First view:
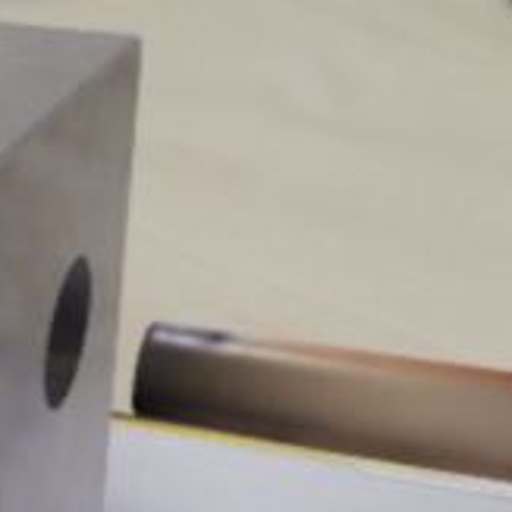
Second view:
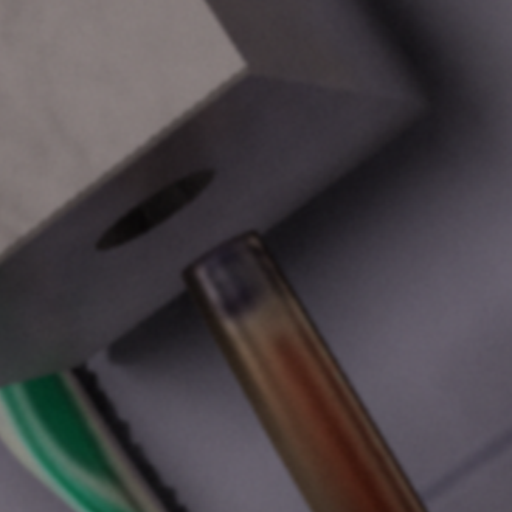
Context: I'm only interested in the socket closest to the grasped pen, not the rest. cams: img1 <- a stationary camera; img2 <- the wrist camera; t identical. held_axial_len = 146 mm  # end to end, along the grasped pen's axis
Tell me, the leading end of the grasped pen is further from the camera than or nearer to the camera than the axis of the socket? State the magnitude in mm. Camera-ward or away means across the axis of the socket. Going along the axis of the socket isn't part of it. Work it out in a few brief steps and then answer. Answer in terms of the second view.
The second view: leading end at (218, 252), socket at (155, 210)
The first view: leading end at (144, 369), socket at (68, 333)
Let g be the gap along the axis, d the offset away from the second view's camera, and s the offset to the right in the second view
s ≈ 3.1 mm
In the second view it looks 7.1 mm out along the axis: 0.98 g + 0.21 d = 7.1
In the first view it looks 2.0 mm across the axis (down is positive): 0.99 d - 0.12 s = 2.0
Solving: g = 6.7 mm, d = 2.4 mm
=> 2.4 mm further
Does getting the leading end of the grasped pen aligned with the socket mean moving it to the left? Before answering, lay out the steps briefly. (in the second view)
Leading end at (218, 252), socket at (155, 210)
Gap along the axis ≈ 6.8 mm
Pushed straight in, it lands at (183, 198)
Its miss has a component of 29.9 px to the right
Scale that way ≈ 9.7 px/mm
Offset = 29.9 / 9.7 = 3.1 mm
=> yes
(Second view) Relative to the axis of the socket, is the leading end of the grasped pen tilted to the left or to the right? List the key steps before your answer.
Leading end at (218, 252)
30 mm back along its center line: (368, 508)
If it were straight, that would be at (377, 502)
The difference has a component of 10.1 px to the left
At about 10.05 px/mm, that's 10.1 / 10.05 = 1.0 mm
Its tail end leans asin(1.0 / 30) = 2° that way, so its leading end points to the right
=> right
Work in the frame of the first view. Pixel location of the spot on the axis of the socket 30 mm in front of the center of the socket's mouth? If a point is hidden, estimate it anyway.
(416, 391)
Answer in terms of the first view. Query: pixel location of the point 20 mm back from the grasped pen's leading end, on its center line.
(370, 404)
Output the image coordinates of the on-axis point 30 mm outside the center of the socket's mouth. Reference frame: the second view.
(314, 461)
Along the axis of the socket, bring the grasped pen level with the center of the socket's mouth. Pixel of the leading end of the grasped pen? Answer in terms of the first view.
(73, 356)
